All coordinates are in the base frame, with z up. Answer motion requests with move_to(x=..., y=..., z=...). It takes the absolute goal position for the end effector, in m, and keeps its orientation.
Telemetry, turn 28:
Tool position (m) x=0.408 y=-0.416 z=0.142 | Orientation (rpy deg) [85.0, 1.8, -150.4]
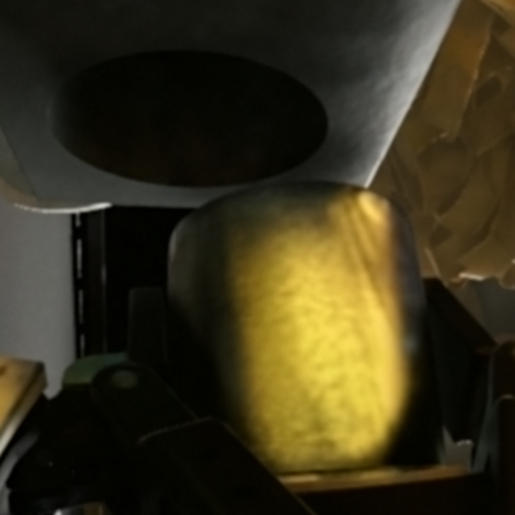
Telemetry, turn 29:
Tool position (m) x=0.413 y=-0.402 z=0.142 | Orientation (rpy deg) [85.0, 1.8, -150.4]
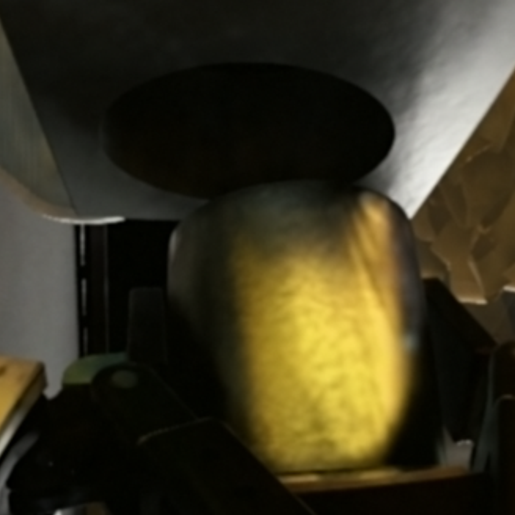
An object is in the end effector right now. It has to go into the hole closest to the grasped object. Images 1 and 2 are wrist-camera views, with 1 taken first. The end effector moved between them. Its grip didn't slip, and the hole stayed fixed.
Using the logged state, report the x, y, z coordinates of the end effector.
x=0.413 y=-0.402 z=0.142
